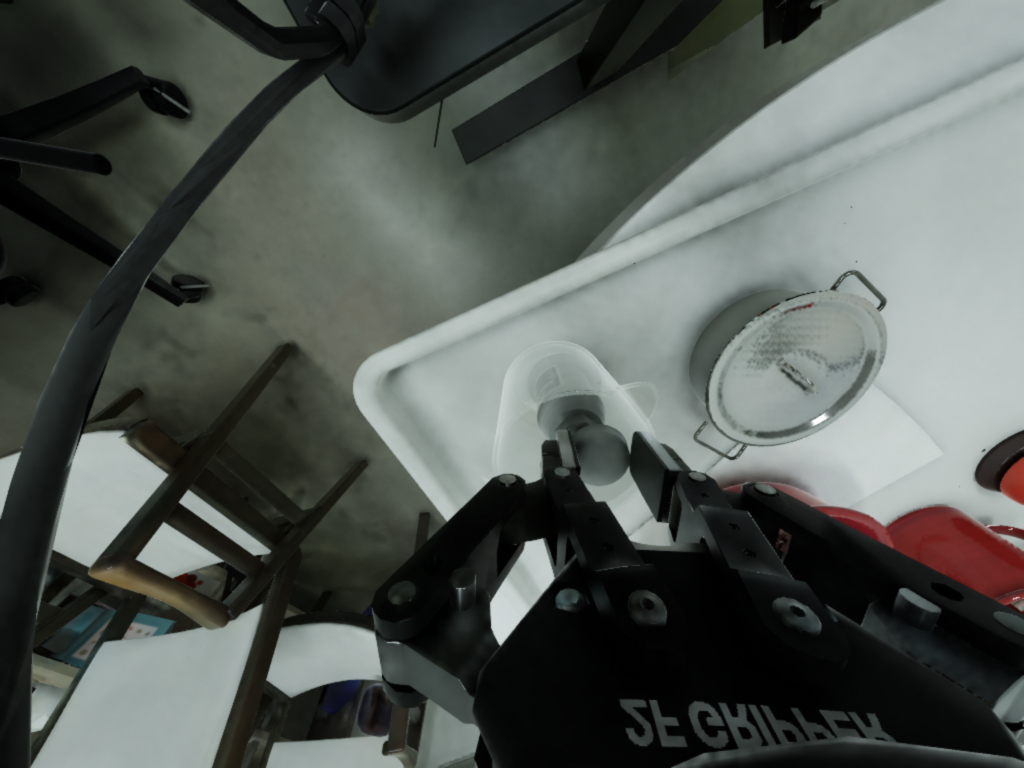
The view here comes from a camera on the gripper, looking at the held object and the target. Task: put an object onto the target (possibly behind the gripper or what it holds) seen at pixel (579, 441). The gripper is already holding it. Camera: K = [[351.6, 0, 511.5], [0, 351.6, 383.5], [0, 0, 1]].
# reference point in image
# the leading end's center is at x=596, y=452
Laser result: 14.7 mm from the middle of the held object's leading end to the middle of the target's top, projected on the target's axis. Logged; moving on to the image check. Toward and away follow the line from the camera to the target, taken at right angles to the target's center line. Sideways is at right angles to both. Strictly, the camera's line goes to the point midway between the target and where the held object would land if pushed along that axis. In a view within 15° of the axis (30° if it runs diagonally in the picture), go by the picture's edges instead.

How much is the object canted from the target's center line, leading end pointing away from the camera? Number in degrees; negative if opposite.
11

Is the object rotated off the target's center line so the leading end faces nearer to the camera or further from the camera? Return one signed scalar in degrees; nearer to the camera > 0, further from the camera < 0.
-11

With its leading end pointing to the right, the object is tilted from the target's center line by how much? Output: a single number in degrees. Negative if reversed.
0

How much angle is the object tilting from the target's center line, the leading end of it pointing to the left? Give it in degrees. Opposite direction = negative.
0

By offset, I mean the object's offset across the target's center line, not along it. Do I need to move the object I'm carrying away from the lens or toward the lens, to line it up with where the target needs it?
I need to move it away from the lens.

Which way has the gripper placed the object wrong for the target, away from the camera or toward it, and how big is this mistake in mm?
Toward the camera, 2.0 mm.

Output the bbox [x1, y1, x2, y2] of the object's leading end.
[565, 424, 627, 479]

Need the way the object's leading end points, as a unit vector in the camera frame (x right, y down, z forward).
[0.04, -0.30, 0.95]

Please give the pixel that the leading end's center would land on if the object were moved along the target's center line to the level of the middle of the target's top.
x=589, y=434
